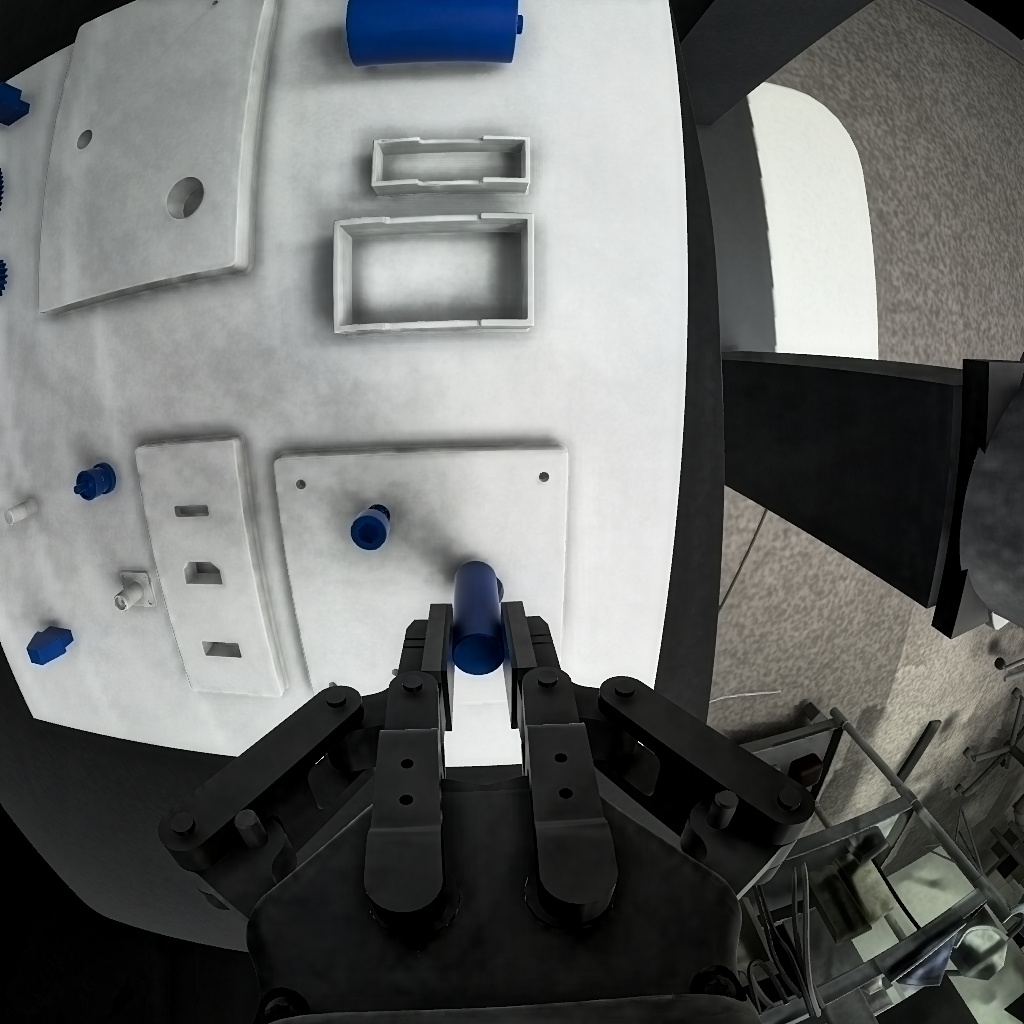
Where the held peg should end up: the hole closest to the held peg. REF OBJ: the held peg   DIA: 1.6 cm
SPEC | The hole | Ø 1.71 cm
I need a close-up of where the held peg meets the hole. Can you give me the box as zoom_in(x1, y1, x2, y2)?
zoom_in(370, 490, 570, 690)
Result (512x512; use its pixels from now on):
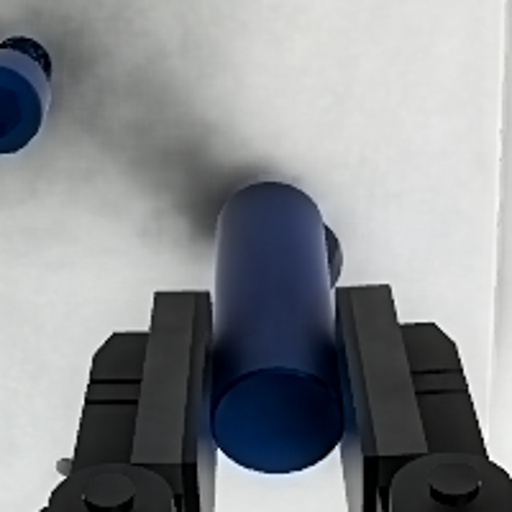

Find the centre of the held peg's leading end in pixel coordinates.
(270, 228)

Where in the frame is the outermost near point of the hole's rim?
(282, 209)

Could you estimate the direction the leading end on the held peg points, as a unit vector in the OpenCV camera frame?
[-0.08, -0.36, 0.93]

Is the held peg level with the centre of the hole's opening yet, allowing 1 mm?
Yes

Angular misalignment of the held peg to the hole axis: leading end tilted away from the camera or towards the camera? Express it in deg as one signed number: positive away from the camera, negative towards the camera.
-4

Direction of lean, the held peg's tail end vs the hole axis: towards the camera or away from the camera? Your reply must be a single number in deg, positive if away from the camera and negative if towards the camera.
4

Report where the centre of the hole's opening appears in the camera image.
(285, 261)

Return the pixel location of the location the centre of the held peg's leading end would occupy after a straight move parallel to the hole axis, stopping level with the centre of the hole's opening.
(270, 226)

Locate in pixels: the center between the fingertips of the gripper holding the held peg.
(276, 381)

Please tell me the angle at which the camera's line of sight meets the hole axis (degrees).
26

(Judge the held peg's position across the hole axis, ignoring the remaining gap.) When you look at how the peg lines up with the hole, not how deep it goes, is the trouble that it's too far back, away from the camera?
No

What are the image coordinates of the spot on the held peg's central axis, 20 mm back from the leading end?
(272, 297)

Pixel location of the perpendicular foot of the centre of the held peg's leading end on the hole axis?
(285, 263)

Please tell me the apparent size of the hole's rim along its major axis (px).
113

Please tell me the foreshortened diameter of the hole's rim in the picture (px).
100

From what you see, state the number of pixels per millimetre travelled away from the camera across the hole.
5.9
